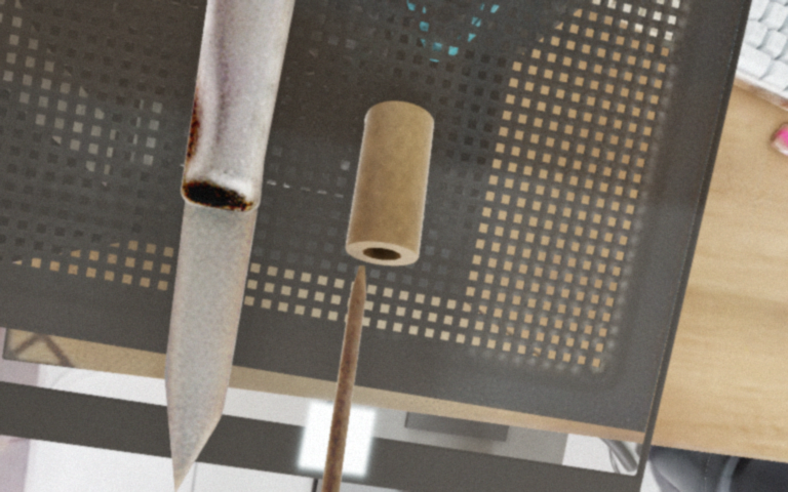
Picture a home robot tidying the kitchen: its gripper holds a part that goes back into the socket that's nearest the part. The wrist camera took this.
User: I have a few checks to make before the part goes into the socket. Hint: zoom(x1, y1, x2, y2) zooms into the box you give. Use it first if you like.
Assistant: zoom(310, 240, 430, 360)
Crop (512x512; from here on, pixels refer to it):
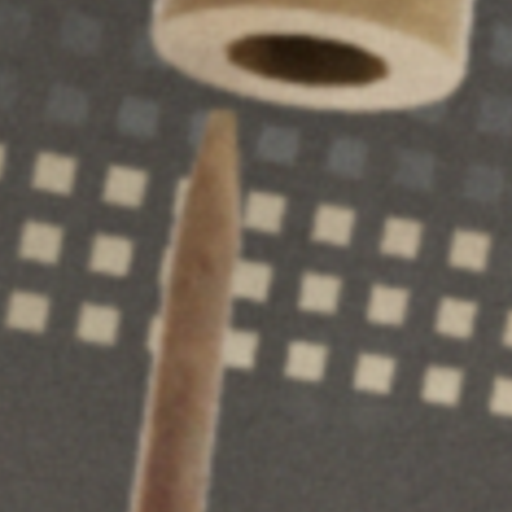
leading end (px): [223, 114]
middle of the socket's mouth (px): [306, 61]
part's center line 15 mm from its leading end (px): [189, 341]
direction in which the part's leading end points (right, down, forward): [0.11, -0.89, 0.44]
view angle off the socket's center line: 72°
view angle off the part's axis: 66°
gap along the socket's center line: 2.1 mm
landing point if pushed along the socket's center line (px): [228, 82]
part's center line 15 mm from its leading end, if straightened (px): [188, 349]

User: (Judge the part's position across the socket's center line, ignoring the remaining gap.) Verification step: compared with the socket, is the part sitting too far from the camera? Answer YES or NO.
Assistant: YES

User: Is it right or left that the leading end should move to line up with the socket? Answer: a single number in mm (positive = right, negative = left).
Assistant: +4.6

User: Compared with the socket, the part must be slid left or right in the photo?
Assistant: Right

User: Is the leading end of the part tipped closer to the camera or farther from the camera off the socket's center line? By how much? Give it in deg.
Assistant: farther, 7°
